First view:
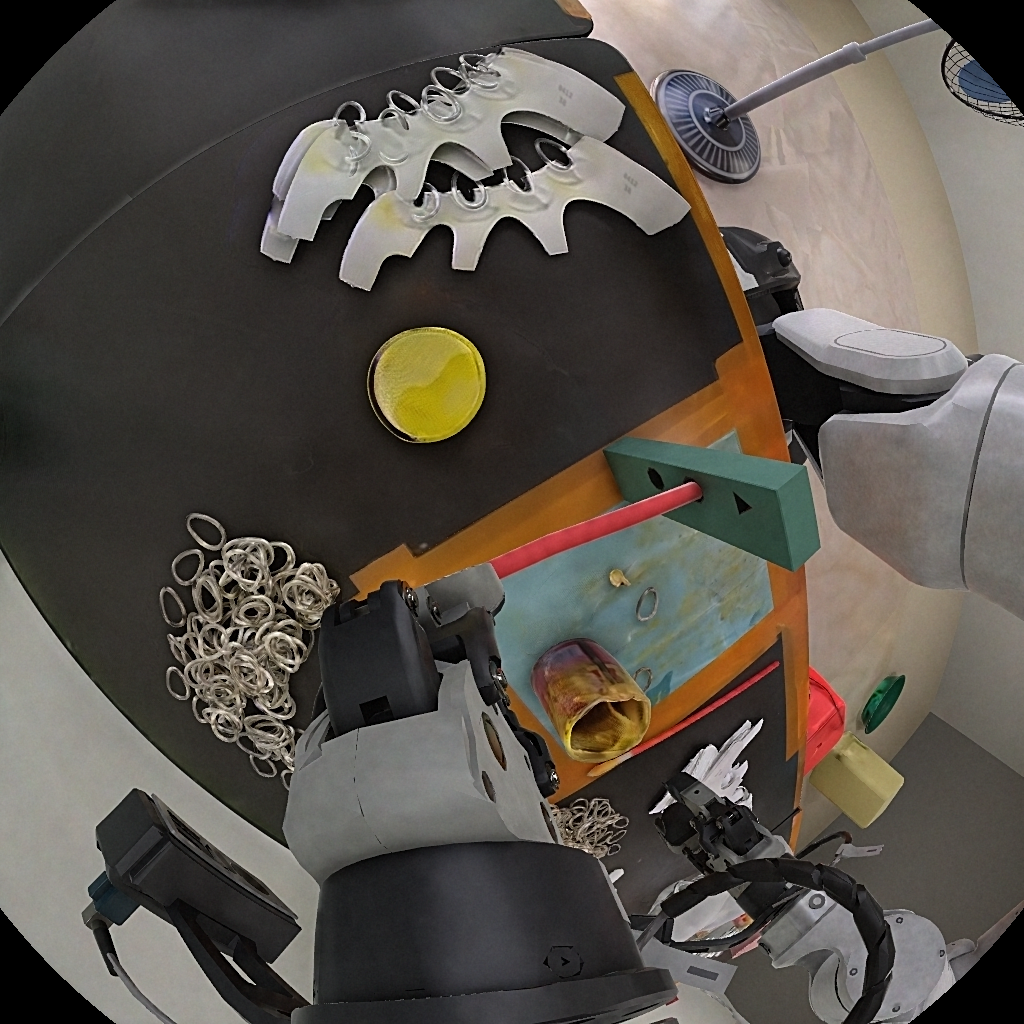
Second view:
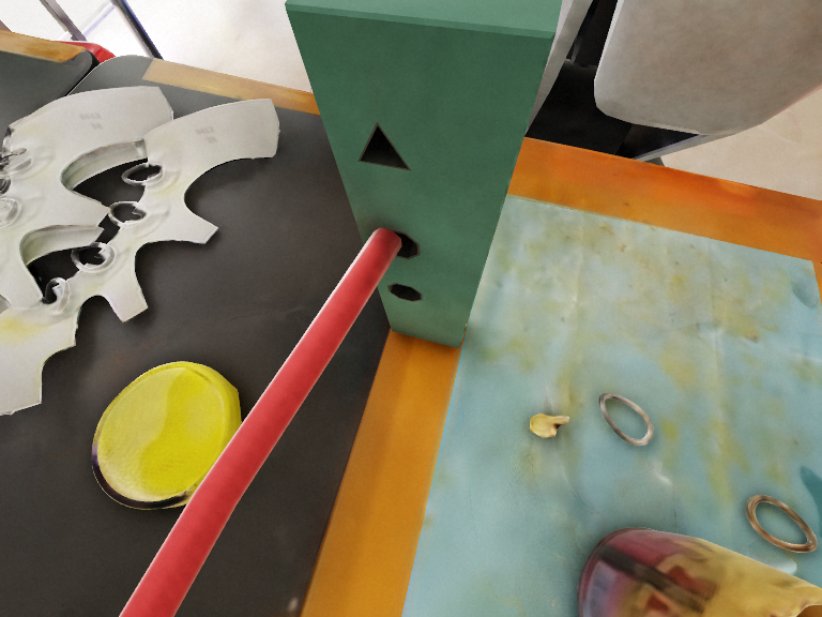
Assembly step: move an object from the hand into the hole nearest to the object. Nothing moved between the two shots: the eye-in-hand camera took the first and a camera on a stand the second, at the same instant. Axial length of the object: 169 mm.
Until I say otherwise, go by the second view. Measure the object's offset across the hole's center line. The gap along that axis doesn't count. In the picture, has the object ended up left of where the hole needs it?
Yes
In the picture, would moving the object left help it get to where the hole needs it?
No
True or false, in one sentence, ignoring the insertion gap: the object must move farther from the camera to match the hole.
True, it must move farther from the camera.
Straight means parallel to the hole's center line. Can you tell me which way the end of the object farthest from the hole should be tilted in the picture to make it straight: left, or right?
Right
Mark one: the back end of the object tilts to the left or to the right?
left
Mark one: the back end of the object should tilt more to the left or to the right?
right
